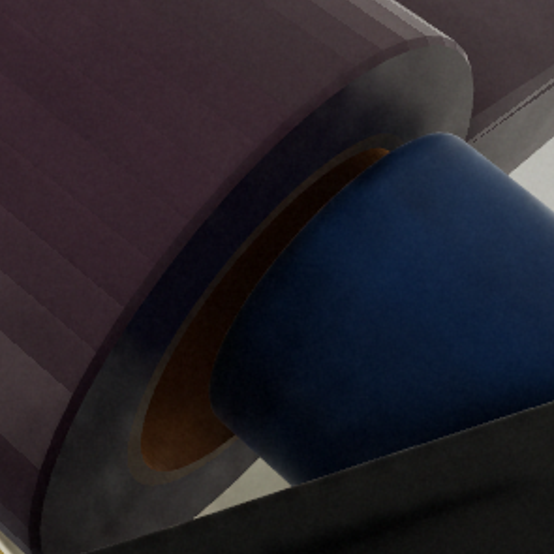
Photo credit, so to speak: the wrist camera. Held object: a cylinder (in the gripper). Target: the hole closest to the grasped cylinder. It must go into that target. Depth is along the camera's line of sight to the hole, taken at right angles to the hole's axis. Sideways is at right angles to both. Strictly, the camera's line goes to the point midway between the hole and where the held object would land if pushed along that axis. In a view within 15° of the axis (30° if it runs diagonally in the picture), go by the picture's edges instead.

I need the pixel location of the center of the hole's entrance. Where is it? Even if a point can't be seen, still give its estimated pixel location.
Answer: (281, 312)

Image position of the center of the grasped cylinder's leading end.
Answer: (336, 271)

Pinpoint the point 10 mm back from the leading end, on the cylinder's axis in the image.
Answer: (428, 351)

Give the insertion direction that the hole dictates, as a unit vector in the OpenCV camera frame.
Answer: [-0.78, -0.53, 0.34]

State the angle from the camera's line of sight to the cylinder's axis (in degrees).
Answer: 73°

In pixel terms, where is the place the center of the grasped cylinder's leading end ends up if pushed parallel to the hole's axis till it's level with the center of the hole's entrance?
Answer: (326, 263)

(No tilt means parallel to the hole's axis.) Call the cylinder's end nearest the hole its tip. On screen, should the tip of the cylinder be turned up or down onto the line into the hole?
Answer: down

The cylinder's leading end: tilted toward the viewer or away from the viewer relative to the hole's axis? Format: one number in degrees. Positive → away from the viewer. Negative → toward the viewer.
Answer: 0

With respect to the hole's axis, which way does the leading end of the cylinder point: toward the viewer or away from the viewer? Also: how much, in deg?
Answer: 0°

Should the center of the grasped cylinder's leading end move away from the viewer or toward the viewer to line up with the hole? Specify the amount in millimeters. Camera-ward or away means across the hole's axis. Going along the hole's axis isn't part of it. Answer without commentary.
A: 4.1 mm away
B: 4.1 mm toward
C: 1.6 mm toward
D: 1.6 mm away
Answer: C

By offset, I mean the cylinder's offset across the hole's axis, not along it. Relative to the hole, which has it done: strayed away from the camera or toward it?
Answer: away
